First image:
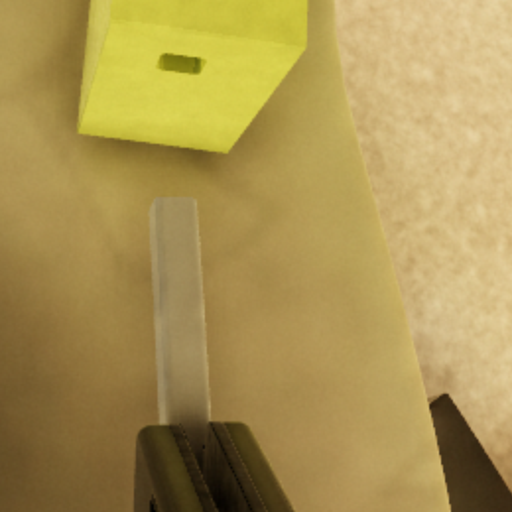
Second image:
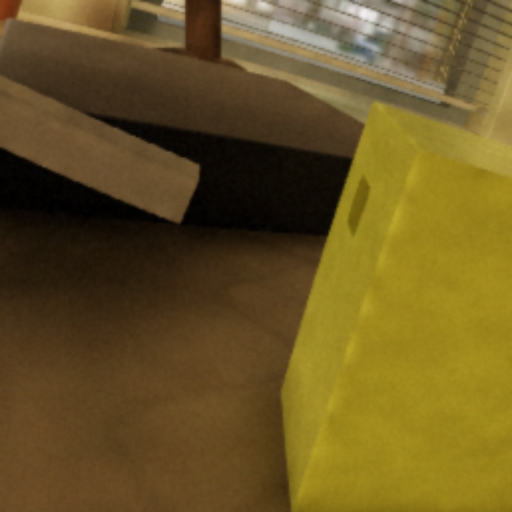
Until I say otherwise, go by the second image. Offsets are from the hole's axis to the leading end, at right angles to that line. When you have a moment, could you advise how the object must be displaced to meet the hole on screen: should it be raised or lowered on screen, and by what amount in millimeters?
Raised, 4.5 mm
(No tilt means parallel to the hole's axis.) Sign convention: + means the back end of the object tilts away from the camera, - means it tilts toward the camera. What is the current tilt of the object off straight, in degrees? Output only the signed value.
-10
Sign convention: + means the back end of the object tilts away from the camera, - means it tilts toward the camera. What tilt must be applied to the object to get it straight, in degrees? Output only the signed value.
+10
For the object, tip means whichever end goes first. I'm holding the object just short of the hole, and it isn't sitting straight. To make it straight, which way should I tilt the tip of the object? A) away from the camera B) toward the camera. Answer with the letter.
B
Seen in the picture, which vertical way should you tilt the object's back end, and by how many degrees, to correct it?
Down, 7°
